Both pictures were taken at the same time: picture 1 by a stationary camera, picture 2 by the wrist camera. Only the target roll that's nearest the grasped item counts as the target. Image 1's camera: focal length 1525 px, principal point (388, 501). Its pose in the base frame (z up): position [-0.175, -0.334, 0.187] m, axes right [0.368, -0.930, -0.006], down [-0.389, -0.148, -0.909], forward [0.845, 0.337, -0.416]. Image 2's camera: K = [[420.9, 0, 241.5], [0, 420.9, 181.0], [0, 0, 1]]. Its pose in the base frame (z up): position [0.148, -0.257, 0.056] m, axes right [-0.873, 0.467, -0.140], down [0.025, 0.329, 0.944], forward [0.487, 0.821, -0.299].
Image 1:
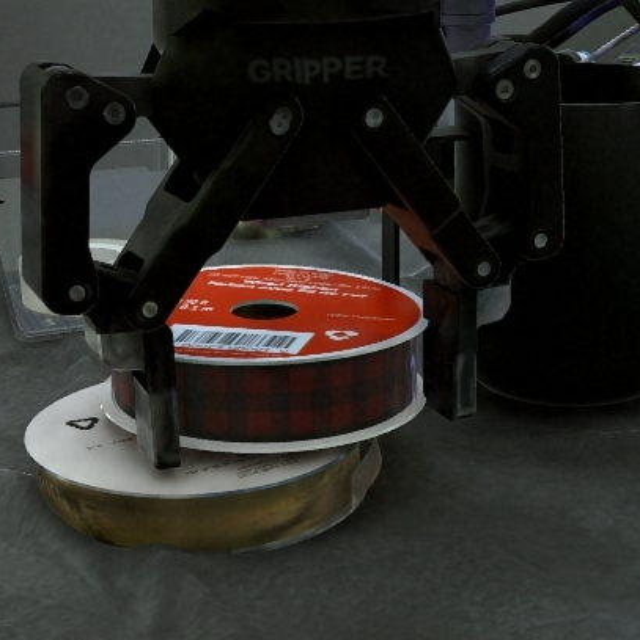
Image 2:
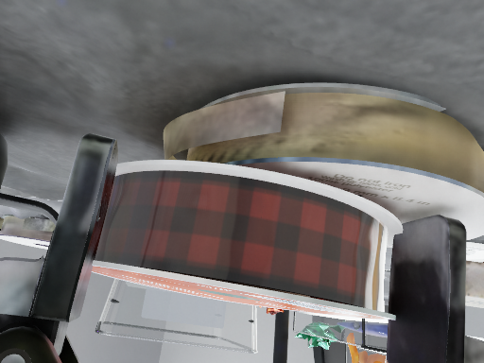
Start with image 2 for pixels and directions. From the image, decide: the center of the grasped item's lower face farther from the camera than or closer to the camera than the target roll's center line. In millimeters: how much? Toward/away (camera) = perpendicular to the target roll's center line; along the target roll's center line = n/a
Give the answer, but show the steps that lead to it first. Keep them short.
Image 2: leading end at (243, 216), target roll at (279, 212)
Image 1: leading end at (265, 391), target roll at (241, 410)
Let g be the gap along the axis, d the offset away from image 2's camera, and s the offset to the right in image 2
s ≈ -11.7 mm
In image 2 it looks 2.9 mm out along the axis: 0.97 g + 0.24 d + 0.01 s = 2.9
In image 1 it looks 7.4 mm across the axis (right is positive): -0.57 d - 0.82 s = 7.4
Solving: g = 2.2 mm, d = 3.8 mm
Final answer: farther, 3.8 mm

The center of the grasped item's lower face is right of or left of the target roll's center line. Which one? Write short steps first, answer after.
Leading end at (243, 216), target roll at (279, 212)
Gap along the axis ≈ 2.1 mm
Pushed straight on, it lands at (244, 210)
Its miss has a component of 35.4 px left
Scale that way ≈ 3.02 px/mm
Offset = 35.4 / 3.02 = 11.7 mm
Final answer: left

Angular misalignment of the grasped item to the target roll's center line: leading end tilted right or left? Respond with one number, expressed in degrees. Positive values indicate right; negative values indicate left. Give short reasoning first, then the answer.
Leading end at (243, 216)
20 mm back along its center line: (233, 276)
If it were straight, that would be at (234, 276)
The difference has a component of 1.3 px left
At about 3.12 px/mm, that's 1.3 / 3.12 = 0.4 mm
Its rear end leans asin(0.4 / 20) = 1° that way, so its leading end points right
Final answer: 1

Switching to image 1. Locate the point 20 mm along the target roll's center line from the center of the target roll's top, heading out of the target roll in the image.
(238, 347)

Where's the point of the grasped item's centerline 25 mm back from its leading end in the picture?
(263, 312)

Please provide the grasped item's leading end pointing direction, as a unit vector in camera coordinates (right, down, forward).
[-0.01, 0.91, 0.41]

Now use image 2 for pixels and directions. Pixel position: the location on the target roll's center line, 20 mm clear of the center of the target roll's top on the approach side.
(272, 274)

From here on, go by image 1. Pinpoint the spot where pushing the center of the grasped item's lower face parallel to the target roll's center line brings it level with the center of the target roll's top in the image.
(265, 398)

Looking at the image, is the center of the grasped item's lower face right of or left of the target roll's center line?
right
